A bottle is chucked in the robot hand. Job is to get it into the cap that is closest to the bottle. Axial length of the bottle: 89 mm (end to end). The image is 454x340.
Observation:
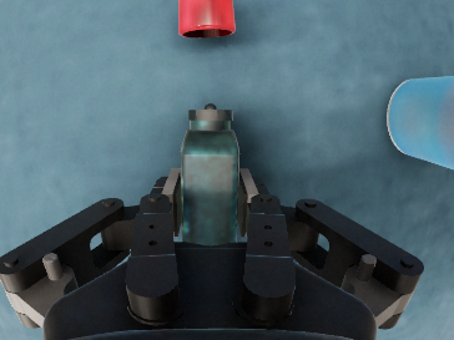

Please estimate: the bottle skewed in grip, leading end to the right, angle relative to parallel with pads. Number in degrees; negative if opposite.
0
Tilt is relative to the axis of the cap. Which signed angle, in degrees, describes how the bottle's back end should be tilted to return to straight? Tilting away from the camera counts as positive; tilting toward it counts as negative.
+7°
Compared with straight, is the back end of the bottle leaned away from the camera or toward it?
Toward the camera
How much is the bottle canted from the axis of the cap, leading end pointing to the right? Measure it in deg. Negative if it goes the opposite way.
3
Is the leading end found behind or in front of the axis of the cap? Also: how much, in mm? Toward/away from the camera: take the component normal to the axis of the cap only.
Can't tell exactly from this view: probably between 0.0 mm and 16.0 mm behind. I'd look again from closer, or from another side.
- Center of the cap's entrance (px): (207, 33)
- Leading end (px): (210, 102)
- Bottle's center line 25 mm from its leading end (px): (210, 151)
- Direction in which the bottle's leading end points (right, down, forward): [0.01, -0.99, -0.11]
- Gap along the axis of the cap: 35.6 mm
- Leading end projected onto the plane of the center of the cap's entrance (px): (207, 34)
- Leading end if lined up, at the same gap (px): (210, 103)
